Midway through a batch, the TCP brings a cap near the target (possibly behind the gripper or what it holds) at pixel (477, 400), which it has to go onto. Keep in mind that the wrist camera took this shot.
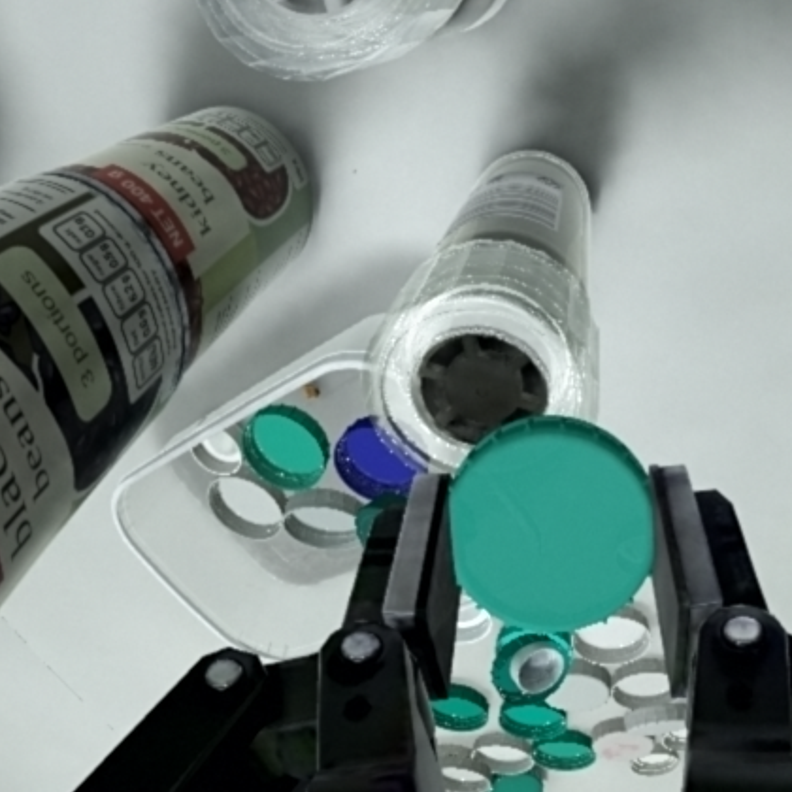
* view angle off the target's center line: 33°
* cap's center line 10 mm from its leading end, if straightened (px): (548, 556)
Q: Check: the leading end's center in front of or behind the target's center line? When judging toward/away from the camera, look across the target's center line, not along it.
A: behind
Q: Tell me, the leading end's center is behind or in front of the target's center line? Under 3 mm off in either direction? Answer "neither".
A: behind
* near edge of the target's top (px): (491, 288)
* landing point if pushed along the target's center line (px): (554, 479)
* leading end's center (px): (551, 520)
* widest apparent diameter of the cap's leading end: 211 px
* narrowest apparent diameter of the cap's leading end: 202 px
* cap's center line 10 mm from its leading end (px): (550, 533)
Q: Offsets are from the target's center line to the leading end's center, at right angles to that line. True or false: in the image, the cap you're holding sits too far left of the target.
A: False
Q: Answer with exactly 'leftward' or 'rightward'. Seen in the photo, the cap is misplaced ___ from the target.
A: rightward
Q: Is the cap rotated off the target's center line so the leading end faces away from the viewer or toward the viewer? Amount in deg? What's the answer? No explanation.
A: away, 28°
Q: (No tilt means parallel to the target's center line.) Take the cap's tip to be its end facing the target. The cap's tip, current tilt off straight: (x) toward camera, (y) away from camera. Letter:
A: y
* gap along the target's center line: 13 mm
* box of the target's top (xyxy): [360, 288, 599, 495]
